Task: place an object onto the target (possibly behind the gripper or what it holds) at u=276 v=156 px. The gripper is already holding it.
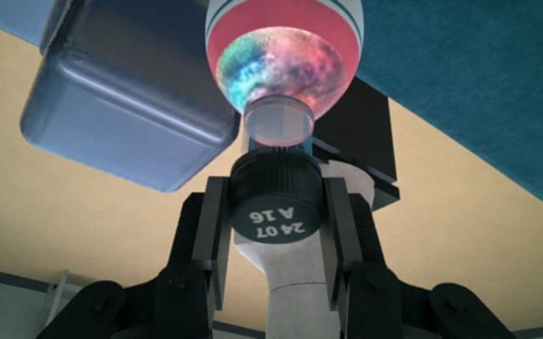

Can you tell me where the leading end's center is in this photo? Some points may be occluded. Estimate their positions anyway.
[275, 176]
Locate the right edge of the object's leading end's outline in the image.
[321, 177]
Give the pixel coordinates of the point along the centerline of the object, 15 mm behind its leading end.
[276, 213]
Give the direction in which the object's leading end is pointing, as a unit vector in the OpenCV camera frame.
[0.00, -0.78, 0.63]
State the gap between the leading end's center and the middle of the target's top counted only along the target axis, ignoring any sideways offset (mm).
10.5 mm
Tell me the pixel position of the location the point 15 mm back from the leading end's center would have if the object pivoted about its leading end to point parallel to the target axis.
[273, 215]
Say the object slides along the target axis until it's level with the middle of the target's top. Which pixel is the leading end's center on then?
[277, 150]
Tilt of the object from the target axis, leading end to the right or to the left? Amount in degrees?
Left, 3°
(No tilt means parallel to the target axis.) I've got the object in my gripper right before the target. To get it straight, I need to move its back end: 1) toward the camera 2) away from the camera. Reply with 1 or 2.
2
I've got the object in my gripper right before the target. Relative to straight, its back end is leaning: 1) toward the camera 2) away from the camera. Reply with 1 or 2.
1
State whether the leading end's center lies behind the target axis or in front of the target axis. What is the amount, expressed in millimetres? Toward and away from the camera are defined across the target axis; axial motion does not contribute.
In front, 3.3 mm
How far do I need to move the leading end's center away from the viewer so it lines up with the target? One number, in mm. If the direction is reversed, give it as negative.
3.3
